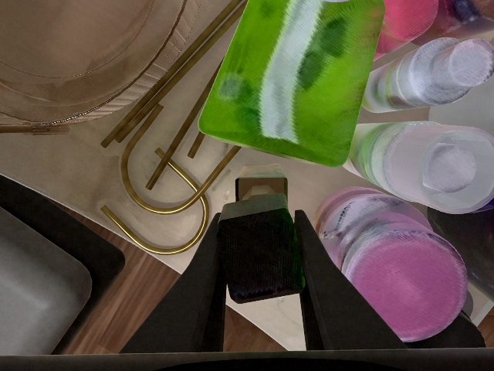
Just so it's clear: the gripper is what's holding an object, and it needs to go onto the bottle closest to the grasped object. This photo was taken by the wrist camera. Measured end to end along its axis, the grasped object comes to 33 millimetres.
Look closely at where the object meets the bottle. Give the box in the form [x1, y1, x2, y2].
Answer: [210, 160, 350, 300]
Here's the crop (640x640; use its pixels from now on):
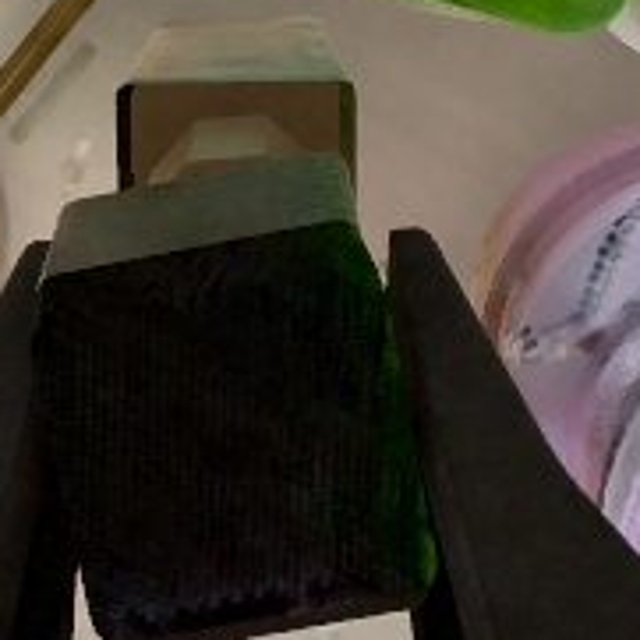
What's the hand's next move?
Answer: It's lined up and straight, so push it straight on.
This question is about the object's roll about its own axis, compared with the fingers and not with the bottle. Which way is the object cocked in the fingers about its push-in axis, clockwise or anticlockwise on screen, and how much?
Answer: anticlockwise, 9°
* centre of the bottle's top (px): [235, 251]
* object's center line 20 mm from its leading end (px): [233, 400]
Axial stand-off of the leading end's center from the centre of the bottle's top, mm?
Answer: Hard to tell from nearly end-on: probably 26 to 46 mm. A side view would settle it.
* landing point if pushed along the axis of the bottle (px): [233, 248]
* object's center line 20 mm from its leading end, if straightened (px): [228, 402]
